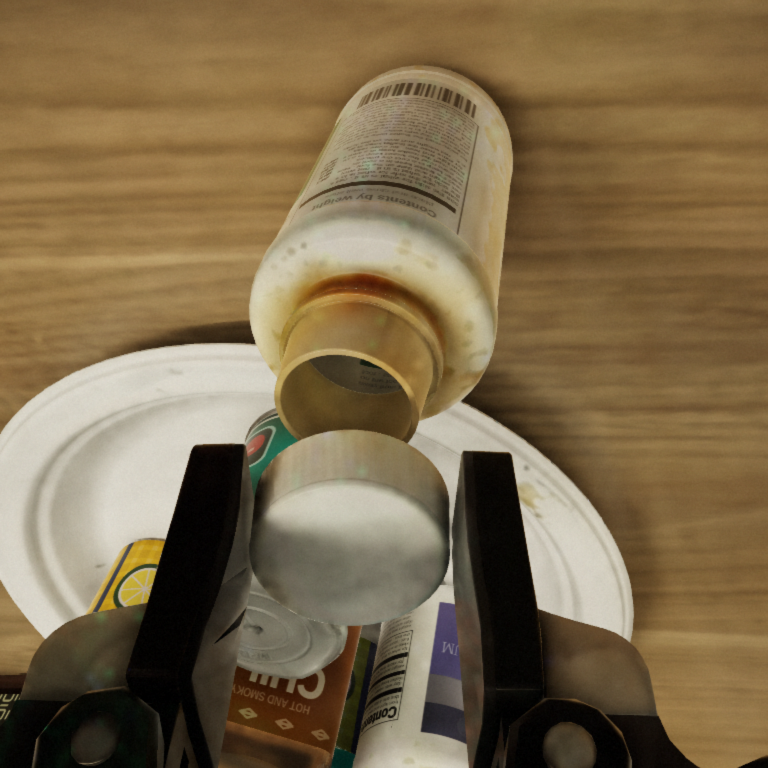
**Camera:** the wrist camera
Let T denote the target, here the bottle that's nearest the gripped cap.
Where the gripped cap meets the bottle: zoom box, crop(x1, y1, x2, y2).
crop(140, 290, 500, 650)
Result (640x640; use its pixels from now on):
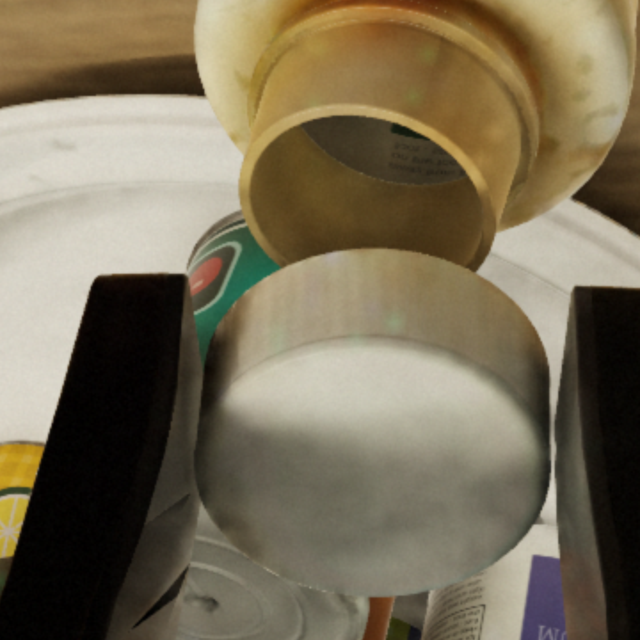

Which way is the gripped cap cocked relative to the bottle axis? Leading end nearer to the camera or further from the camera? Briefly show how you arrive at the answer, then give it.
If it were straight, the gripped cap would be seen about 48° from end-on
It's seen about 41° from end-on
Its tail end leans 48 - 41 = 7° nearer to the camera, so its leading end points further from the camera
=> further

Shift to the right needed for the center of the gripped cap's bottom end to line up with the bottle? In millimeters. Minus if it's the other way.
-4.9

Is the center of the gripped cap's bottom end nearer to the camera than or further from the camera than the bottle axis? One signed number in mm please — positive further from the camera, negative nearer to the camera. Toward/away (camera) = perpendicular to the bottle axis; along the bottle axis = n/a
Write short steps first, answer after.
Leading end at [377, 381], bottle at [365, 211]
Gap along the axis ≈ 12.2 mm
Pushed straight on, it lands at [404, 280]
Its miss has a component of 55.3 px further from the camera
Scale that way ≈ 8.52 px/mm
Offset = 55.3 / 8.52 = 6.5 mm
=> +6.5

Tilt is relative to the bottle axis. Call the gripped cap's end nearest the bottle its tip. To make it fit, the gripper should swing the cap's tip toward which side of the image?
Right

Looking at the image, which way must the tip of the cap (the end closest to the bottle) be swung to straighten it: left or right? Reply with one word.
right
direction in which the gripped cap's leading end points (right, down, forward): [0.00, -0.54, 0.84]
